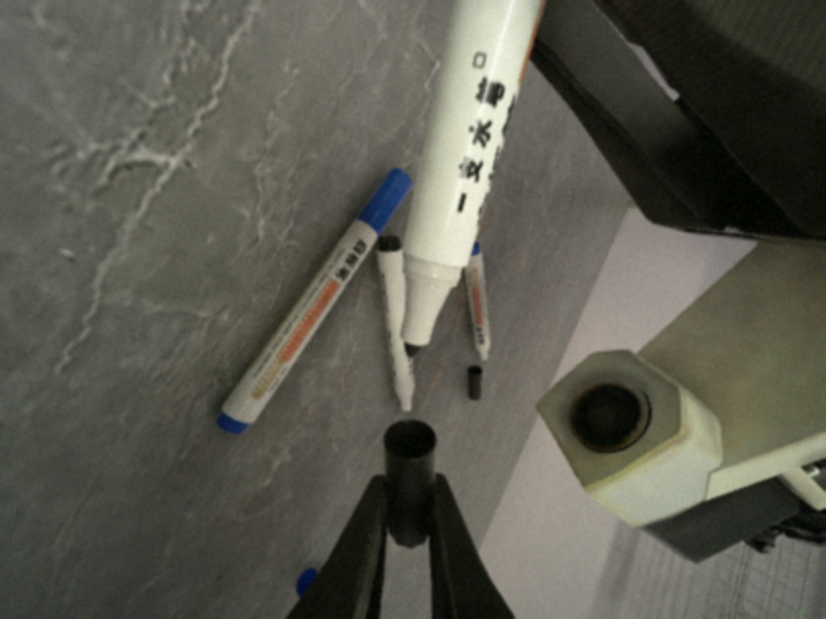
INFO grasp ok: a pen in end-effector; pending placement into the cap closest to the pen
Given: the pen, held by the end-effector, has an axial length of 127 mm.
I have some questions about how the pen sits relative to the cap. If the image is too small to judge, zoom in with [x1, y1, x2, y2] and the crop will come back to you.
[310, 270, 610, 570]
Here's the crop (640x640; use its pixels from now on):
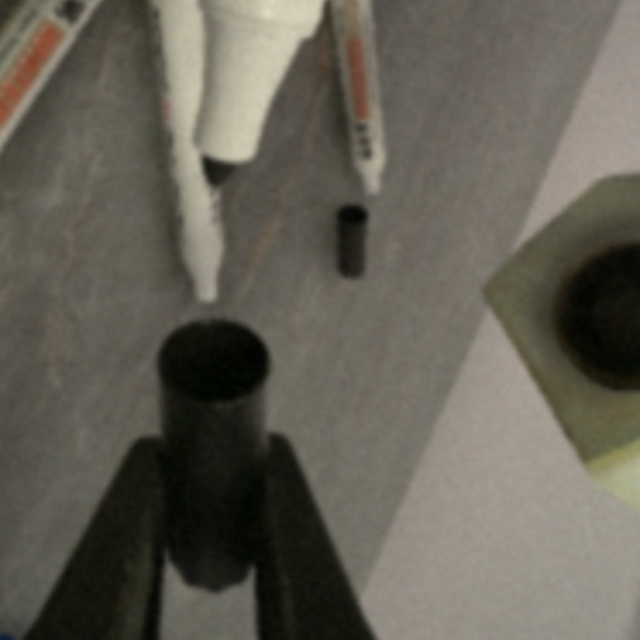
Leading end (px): (213, 186)
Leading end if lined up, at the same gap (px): (213, 186)
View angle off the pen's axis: 60.9°
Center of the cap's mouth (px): (213, 358)
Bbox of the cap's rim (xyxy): [163, 322, 263, 399]
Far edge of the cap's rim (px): (213, 322)

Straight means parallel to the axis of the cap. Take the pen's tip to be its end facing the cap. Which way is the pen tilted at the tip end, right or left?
Left

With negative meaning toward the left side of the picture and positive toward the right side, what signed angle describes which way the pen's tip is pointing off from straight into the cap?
-12.6°
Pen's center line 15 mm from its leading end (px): (245, 59)
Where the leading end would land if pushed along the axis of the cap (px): (213, 358)
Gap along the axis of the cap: 24.3 mm
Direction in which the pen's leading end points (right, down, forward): [-0.22, 0.91, 0.34]
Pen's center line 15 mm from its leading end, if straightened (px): (212, 55)
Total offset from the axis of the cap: 0.0 mm
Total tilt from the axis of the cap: 12.6°
